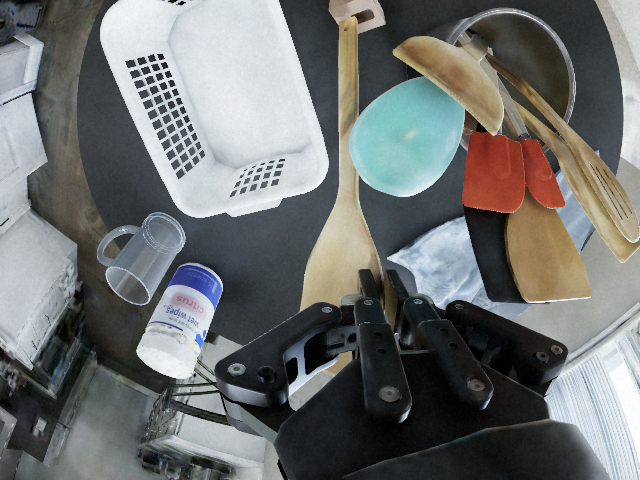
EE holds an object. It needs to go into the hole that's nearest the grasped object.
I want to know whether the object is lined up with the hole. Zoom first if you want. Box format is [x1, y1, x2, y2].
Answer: [310, 0, 410, 100]
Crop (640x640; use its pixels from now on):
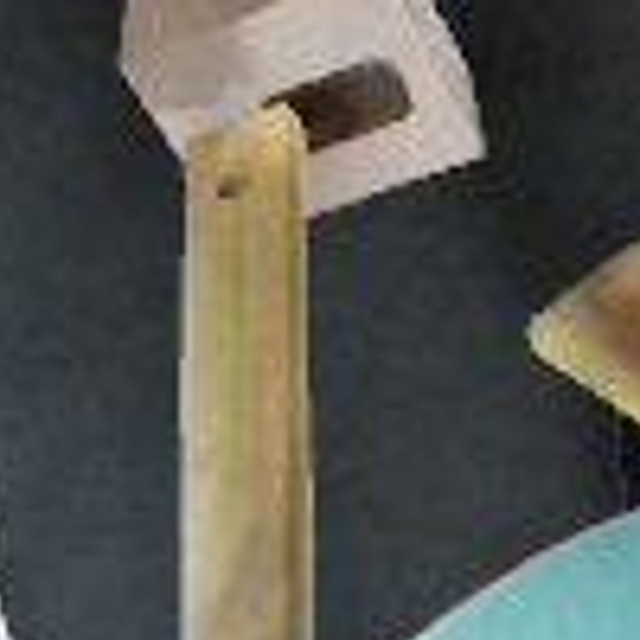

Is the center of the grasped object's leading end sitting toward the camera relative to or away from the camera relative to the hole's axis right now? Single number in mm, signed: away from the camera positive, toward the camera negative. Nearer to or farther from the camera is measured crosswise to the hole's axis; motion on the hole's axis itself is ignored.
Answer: 1

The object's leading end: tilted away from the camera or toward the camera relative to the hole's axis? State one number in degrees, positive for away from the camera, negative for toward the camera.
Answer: -8

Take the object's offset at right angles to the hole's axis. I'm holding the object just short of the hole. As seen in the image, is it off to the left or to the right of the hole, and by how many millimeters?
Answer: To the left, 15 mm

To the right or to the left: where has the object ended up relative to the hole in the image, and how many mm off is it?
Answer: To the left, 15 mm
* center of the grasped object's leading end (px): (243, 130)
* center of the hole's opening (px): (336, 108)
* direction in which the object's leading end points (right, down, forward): [0.06, -0.98, 0.20]
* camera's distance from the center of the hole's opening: 32.5 cm
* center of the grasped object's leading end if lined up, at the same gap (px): (338, 125)
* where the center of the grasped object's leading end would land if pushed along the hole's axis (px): (243, 113)
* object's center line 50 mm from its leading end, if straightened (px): (243, 285)
